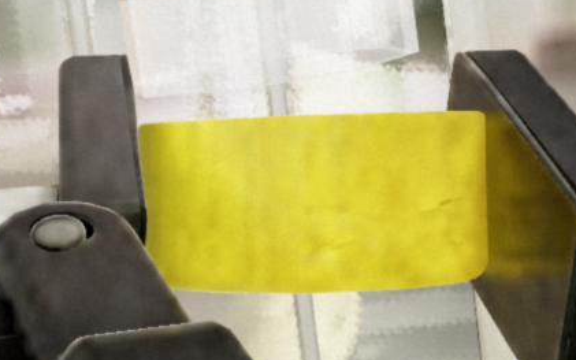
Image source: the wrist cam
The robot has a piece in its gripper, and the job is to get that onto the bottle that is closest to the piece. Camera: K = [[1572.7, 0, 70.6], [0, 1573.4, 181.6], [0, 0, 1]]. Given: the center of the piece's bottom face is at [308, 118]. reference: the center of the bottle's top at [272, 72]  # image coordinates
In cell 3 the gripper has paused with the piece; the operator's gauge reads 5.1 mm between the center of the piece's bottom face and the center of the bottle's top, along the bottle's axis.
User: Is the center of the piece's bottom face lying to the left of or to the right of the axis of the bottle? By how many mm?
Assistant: 3.0 mm right
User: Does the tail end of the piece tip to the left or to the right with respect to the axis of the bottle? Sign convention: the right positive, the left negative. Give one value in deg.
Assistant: -5.6
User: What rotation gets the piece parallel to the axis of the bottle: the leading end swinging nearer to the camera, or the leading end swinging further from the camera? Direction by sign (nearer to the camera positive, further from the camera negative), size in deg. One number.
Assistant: +8.3
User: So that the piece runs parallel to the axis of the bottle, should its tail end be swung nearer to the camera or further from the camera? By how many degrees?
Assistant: 8.3 degrees further
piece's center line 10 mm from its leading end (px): [311, 217]
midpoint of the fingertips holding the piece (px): [284, 126]
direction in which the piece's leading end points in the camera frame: [-0.03, -1.00, -0.02]
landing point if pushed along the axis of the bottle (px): [302, 68]
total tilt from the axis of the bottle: 10.0 degrees
